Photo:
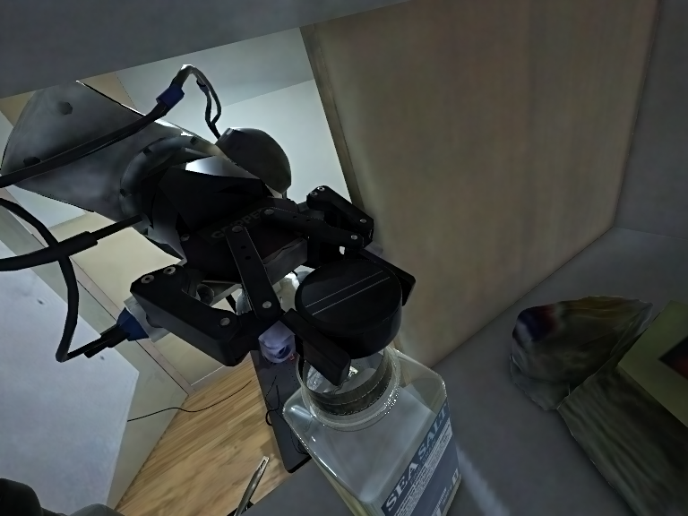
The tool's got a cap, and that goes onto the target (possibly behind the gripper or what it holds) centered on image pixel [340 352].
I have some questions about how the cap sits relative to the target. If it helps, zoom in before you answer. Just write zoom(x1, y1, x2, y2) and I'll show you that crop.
zoom(260, 230, 470, 440)
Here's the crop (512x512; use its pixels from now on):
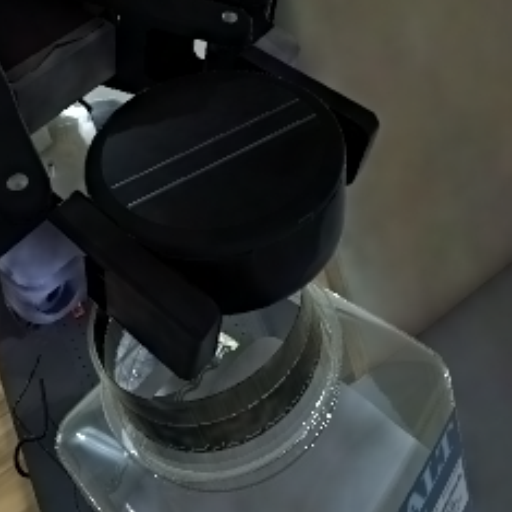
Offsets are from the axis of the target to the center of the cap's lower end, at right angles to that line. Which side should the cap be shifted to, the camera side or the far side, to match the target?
The camera side, 13 mm.
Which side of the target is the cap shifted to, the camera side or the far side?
The far side, 13 mm.
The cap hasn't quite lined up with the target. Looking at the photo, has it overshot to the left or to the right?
It has overshot to the right.
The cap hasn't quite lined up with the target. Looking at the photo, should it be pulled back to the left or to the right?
It should be pulled back to the left.
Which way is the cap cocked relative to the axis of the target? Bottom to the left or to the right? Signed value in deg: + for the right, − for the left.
-8
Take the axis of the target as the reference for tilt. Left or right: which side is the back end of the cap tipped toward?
Right
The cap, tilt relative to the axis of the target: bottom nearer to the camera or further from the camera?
further
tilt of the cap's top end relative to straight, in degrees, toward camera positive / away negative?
+7°
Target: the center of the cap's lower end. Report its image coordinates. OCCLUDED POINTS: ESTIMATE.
[222, 211]
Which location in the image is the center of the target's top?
[195, 298]
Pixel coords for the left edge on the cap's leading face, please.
[104, 249]
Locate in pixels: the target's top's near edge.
[229, 396]
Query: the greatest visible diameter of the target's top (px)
237 px
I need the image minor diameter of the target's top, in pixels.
178 px
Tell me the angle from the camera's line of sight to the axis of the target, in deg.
43°
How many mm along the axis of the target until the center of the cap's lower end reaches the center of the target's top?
7 mm
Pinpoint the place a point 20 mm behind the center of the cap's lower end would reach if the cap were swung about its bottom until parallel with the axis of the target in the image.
[196, 142]
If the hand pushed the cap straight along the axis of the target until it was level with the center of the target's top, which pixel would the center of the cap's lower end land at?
[230, 233]
